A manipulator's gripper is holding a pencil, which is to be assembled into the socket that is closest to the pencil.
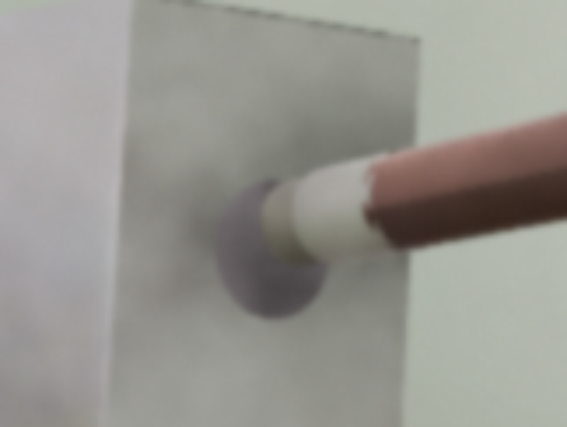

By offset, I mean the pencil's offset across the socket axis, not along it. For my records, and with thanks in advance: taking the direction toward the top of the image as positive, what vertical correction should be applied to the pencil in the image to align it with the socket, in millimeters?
-2 mm
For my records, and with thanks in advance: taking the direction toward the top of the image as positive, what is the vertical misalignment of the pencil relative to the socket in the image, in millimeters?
+2 mm
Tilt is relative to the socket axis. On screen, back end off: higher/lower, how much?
Higher, 5°
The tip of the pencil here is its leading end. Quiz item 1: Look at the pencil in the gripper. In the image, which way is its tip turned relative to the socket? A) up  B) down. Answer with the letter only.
B
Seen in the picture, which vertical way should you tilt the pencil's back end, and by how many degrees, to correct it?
Down, 5°
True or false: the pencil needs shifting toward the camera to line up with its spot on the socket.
False
